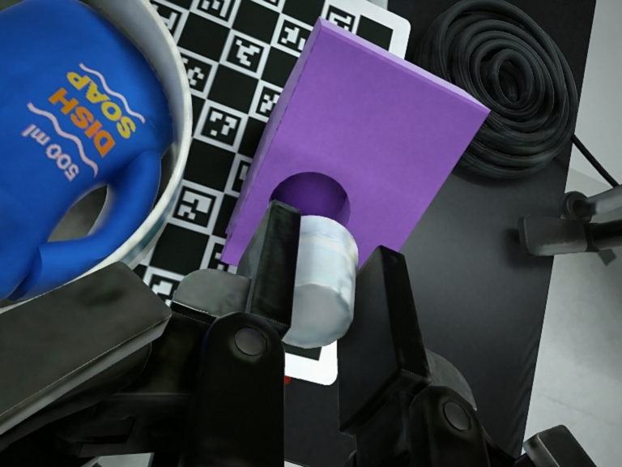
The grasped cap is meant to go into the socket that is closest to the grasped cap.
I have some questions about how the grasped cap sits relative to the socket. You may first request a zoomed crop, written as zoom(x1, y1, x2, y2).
zoom(130, 100, 400, 370)
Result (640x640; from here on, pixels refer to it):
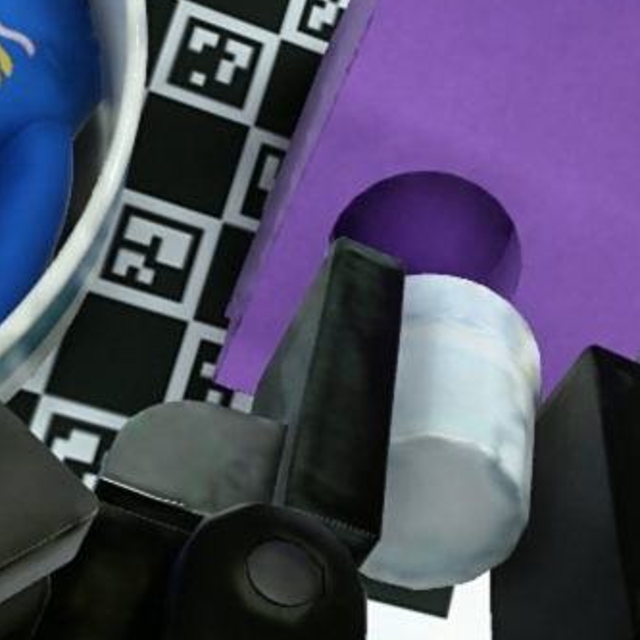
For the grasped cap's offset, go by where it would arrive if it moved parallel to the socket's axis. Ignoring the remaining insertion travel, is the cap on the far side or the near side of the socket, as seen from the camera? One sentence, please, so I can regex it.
It is on the near side.
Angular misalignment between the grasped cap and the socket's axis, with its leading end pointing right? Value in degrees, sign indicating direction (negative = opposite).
1
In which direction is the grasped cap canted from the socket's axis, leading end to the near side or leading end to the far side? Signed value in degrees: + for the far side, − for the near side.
-1
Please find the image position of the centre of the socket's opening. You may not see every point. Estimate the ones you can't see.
(423, 264)
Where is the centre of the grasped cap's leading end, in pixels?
(427, 370)
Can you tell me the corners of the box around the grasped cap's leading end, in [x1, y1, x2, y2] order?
[314, 270, 540, 460]
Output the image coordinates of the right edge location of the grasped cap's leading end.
(541, 369)
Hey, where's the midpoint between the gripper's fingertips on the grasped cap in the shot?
(453, 367)
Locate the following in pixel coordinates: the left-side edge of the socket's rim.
(323, 265)
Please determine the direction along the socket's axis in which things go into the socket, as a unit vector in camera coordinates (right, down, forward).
[-0.01, -0.50, 0.87]
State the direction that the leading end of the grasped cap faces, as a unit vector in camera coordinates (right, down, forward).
[0.00, -0.51, 0.86]
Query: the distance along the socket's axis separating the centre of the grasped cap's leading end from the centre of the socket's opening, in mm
32.6
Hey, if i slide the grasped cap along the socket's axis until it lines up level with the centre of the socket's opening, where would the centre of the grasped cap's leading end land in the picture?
(425, 241)
